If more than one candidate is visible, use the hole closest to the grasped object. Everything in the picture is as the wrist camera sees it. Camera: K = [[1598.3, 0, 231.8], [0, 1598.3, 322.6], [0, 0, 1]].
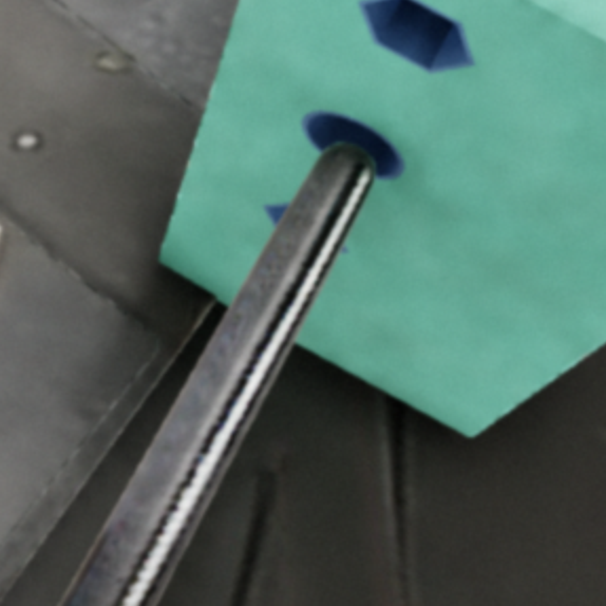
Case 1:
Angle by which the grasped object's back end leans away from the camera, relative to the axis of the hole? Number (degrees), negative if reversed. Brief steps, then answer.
Leading end at (358, 147)
30 mm back along its center line: (195, 445)
If it were straight, that would be at (199, 442)
The difference has a component of 5.2 px away from the camera
At about 2.82 px/mm, that's 5.2 / 2.82 = 1.8 mm
Its back end leans asin(1.8 / 30) = 3° that way, so its leading end points toward the camera
So: 3
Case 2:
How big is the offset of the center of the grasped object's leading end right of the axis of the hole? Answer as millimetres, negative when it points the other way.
0.5
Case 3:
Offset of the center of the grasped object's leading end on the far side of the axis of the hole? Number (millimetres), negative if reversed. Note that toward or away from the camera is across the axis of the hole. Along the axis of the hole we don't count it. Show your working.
Leading end at (358, 147), hole at (352, 146)
Gap along the axis ≈ 1.8 mm
Pushed straight in, it lands at (367, 130)
Its miss has a component of 20.4 px toward the camera
Scale that way ≈ 4.92 px/mm
Offset = 20.4 / 4.92 = 4.1 mm
So: -4.1
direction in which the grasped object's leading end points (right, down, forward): [0.47, -0.85, 0.25]
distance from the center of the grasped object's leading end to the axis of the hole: 4.2 mm
